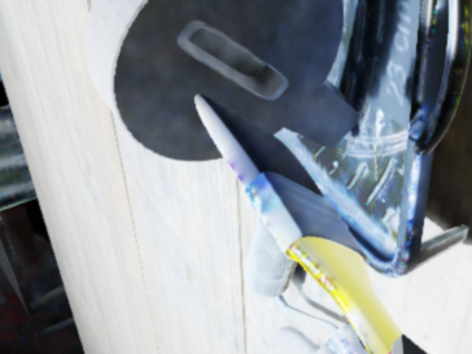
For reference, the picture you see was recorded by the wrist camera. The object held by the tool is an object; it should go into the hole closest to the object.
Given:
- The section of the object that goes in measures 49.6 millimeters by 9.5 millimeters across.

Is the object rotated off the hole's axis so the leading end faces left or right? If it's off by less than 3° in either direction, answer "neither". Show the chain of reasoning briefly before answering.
Leading end at (239, 120)
50 mm back along its center line: (304, 219)
If it were straight, that would be at (312, 213)
The difference has a component of 9.3 px left
At about 2.89 px/mm, that's 9.3 / 2.89 = 3.2 mm
Its rear end leans asin(3.2 / 50) = 4° that way, so its leading end points right
Answer: Right
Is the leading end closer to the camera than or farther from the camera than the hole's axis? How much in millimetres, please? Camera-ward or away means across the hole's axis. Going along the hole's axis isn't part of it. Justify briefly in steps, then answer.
Leading end at (239, 120), hole at (237, 64)
Gap along the axis ≈ 14.8 mm
Pushed straight in, it lands at (219, 95)
Its miss has a component of 12.9 px farther from the camera
Scale that way ≈ 1.92 px/mm
Offset = 12.9 / 1.92 = 6.7 mm
Answer: Farther, 6.7 mm
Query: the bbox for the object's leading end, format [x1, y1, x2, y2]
[195, 93, 276, 143]
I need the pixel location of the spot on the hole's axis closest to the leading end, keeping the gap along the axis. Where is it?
(258, 89)
